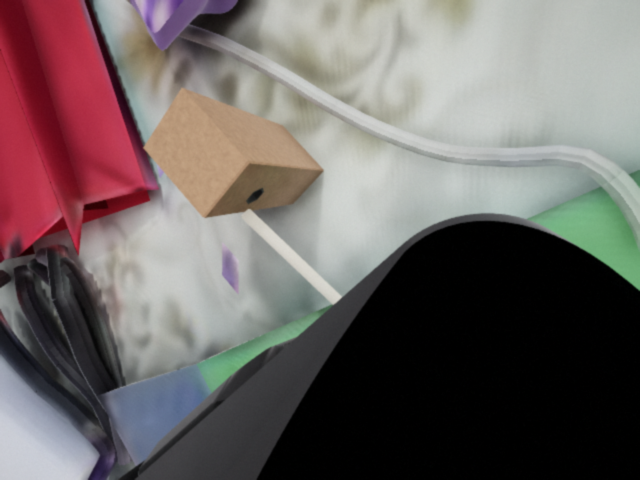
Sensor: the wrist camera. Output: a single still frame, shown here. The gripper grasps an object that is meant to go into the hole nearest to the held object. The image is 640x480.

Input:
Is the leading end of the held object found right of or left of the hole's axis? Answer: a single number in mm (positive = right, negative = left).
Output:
-5.7
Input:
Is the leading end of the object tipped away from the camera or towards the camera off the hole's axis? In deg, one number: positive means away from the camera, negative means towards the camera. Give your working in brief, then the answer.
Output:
If it were straight, the object would be seen about 72° from end-on
It's seen about 82° from end-on
Its back end leans 82 - 72 = 10° away from the camera, so its leading end points towards the camera
Answer: -10
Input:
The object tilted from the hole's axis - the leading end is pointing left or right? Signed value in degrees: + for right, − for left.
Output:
-5
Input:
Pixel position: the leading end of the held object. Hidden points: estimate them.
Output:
(244, 212)
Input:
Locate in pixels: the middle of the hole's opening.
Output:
(255, 196)
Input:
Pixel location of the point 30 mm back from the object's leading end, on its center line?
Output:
(315, 279)
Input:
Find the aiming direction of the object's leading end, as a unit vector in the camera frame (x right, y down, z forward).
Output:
[-0.72, -0.69, -0.08]
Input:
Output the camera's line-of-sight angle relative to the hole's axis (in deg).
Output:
71°
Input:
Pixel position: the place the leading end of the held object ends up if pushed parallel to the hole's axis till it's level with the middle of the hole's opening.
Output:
(241, 208)
